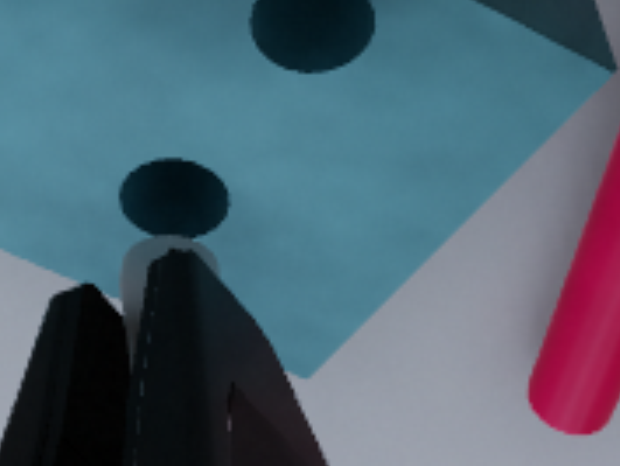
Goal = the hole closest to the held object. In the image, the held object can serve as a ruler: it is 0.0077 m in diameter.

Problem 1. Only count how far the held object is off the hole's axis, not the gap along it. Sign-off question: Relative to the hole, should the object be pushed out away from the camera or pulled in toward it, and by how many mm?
Out away from the camera, 4.9 mm
